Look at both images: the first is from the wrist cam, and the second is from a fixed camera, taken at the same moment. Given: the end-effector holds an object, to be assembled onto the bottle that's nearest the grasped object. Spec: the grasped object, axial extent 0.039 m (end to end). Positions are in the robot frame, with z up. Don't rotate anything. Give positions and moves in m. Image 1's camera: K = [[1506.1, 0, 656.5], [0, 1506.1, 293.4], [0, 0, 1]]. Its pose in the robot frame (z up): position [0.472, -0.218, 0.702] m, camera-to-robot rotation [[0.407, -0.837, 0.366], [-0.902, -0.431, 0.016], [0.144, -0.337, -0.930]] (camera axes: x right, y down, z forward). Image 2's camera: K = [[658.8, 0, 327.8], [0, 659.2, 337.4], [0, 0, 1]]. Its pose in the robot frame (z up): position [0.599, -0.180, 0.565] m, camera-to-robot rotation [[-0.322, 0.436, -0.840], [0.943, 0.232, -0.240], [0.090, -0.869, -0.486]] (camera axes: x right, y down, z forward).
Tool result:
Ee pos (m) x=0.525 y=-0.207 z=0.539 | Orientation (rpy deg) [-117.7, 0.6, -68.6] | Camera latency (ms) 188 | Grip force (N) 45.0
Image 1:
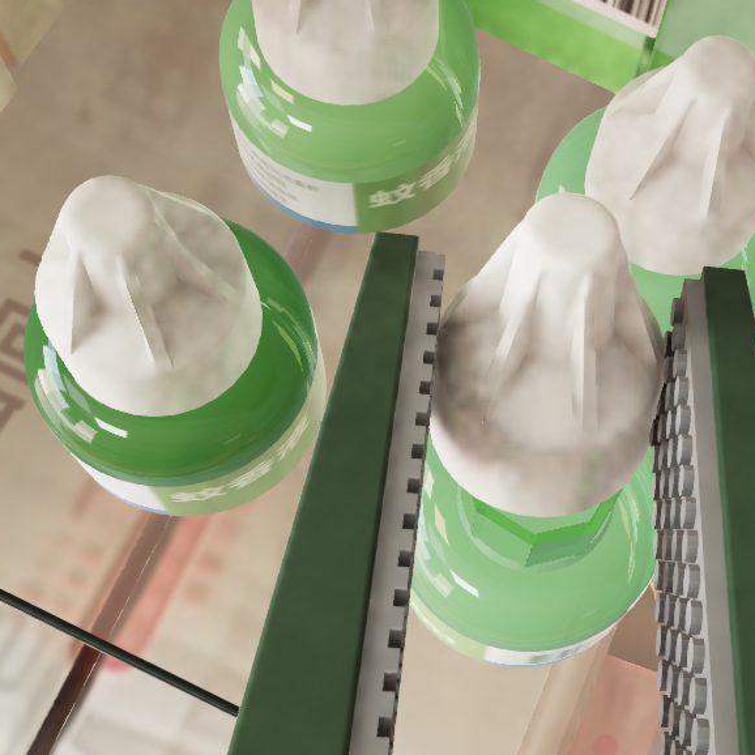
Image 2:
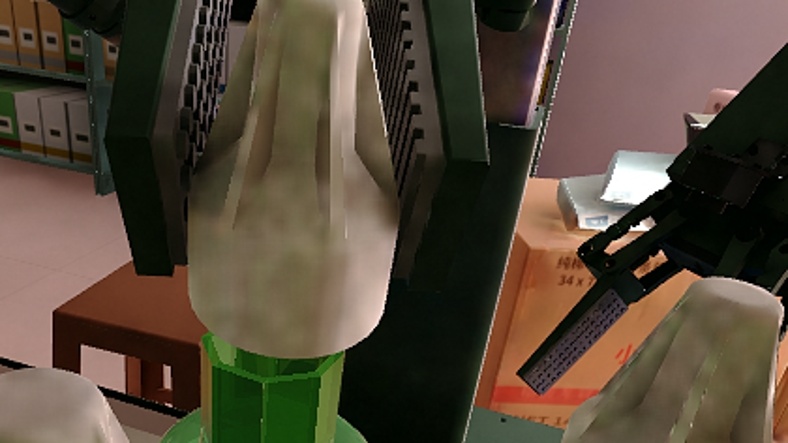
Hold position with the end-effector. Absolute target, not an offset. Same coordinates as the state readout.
x=0.525 y=-0.207 z=0.539
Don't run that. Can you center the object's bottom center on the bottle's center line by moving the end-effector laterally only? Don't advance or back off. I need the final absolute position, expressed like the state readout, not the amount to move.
x=0.523 y=-0.210 z=0.539
